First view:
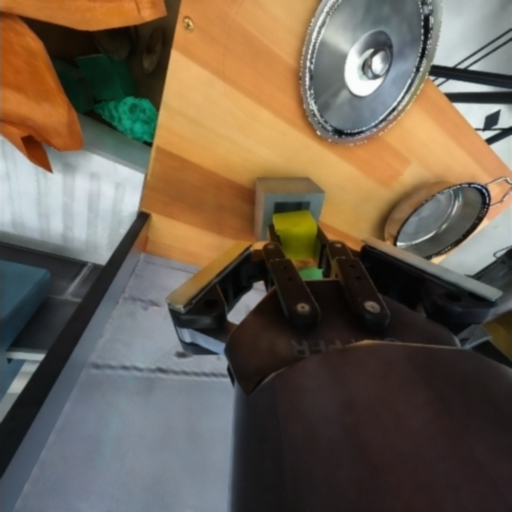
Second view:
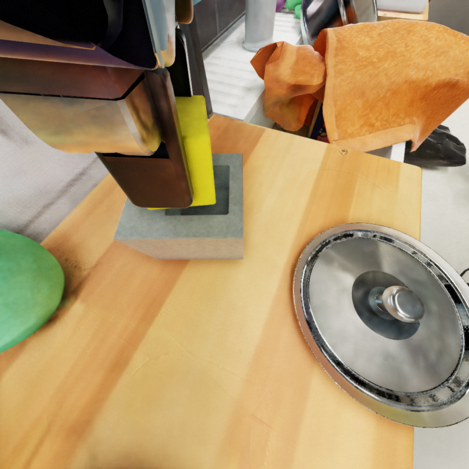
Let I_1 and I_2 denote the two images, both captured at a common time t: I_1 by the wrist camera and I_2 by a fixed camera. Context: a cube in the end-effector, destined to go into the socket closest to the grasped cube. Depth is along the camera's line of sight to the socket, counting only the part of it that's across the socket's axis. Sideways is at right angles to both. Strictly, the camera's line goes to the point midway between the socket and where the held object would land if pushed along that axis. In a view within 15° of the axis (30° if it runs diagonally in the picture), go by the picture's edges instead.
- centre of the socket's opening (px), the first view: x=290, y=218
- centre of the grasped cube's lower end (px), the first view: x=290, y=227
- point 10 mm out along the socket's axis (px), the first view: x=293, y=224
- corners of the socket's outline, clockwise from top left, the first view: x=274, y=202, x=310, y=201, x=303, y=233, x=271, y=234
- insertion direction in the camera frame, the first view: [-0.14, -0.61, 0.78]
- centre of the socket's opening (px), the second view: x=199, y=188
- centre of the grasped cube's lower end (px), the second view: x=183, y=184
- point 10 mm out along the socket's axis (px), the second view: x=193, y=173
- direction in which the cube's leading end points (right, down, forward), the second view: [-0.04, 0.50, 0.86]
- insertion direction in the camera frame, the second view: [0.05, 0.38, 0.92]
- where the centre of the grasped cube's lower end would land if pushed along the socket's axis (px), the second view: x=186, y=189
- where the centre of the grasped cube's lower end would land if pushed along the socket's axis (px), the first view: x=289, y=225
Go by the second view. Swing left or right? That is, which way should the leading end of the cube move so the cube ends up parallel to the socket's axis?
right
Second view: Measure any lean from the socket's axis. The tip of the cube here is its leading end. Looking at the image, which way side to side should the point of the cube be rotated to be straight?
Right
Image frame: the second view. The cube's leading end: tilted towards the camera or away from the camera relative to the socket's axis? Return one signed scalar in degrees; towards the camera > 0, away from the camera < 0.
5
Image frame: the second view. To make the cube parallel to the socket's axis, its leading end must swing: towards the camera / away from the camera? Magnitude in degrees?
away, 5 deg
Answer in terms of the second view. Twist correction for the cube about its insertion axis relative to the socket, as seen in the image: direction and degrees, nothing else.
clockwise 9°
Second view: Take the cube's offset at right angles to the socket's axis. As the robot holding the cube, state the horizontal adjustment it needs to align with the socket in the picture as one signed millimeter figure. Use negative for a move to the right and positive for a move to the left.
-6.2 mm
